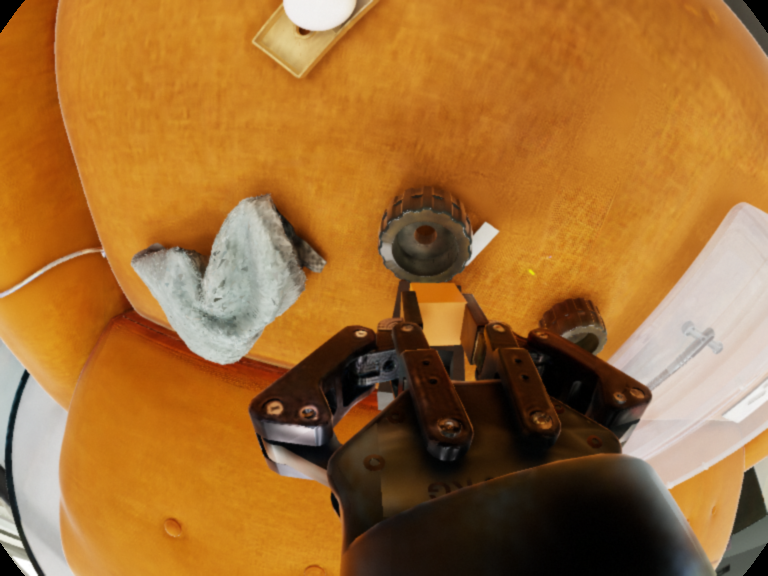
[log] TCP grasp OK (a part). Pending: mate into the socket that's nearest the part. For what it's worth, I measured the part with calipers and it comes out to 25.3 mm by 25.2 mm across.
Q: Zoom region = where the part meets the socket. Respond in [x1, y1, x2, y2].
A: [340, 260, 490, 410]
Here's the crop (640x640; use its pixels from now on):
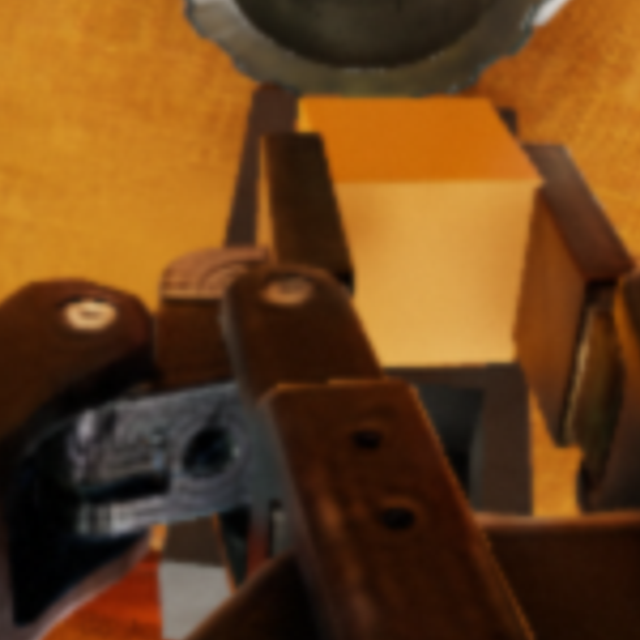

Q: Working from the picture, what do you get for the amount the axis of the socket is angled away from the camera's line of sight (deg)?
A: 38.1

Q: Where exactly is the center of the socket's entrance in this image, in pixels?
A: (380, 458)

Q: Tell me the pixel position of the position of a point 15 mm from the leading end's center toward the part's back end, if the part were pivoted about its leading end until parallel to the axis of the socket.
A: (406, 229)

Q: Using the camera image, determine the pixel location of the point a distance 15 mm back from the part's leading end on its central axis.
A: (407, 211)

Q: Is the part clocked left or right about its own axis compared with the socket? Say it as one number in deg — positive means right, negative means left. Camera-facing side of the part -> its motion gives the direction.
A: 12.6

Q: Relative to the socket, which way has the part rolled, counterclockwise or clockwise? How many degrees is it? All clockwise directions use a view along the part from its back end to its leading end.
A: 12.6° counterclockwise

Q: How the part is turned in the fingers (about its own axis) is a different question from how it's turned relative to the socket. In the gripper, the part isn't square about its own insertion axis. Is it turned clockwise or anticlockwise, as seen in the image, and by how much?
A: anticlockwise, 3.8°

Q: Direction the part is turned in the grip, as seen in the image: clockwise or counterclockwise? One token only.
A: counterclockwise

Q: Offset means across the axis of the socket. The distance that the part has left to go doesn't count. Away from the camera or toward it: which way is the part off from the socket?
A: away

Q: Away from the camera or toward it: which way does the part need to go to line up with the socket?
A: toward

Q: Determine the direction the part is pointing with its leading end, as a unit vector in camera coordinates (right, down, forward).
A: [-0.03, 0.92, 0.39]

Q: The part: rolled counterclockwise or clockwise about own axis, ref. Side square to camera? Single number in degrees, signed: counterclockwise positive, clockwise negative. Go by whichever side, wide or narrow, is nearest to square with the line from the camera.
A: 15.1

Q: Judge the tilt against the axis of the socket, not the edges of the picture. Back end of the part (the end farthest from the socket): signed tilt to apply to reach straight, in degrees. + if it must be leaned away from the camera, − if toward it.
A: -15.2°

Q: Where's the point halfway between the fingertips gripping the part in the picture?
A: (406, 216)

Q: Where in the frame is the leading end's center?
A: (395, 313)

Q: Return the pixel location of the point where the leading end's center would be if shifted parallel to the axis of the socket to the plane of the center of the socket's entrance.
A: (380, 425)
